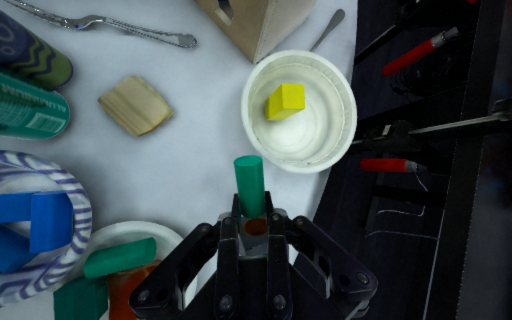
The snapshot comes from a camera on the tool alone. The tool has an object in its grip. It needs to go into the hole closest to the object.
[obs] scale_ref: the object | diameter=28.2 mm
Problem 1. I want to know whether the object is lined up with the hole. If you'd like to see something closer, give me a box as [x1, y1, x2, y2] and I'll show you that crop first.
[200, 120, 340, 260]
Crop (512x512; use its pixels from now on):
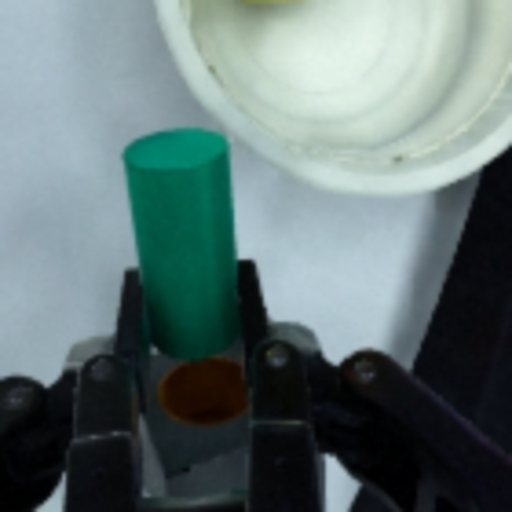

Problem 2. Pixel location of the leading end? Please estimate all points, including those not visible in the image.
(195, 327)

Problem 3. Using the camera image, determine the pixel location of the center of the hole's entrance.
(208, 388)

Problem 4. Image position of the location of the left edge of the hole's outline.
(161, 393)

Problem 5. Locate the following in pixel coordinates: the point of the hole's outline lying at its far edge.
(205, 358)

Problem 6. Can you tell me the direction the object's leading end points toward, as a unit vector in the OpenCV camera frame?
[0.08, 0.92, 0.37]

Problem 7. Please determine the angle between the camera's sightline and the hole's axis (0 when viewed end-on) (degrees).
51.7°

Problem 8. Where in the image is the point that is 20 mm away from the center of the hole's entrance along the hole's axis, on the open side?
(203, 331)

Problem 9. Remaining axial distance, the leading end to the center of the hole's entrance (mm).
20.0 mm

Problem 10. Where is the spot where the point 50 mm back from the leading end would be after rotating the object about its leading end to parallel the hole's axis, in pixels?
(180, 170)

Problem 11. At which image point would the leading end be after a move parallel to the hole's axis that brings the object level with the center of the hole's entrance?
(200, 383)

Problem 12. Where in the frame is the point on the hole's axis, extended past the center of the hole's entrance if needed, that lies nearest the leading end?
(203, 331)

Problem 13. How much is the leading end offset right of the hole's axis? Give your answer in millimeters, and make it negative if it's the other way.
-2.3

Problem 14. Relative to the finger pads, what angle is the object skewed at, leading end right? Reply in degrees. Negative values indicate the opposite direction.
1.1

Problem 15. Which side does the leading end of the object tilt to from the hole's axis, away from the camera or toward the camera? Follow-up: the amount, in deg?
Away, 7.1°

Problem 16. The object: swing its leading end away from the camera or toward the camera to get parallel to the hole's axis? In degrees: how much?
Toward, 7.1°

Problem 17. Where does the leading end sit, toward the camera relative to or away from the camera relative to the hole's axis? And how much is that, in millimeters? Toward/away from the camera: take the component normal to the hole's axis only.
Away, 2.5 mm
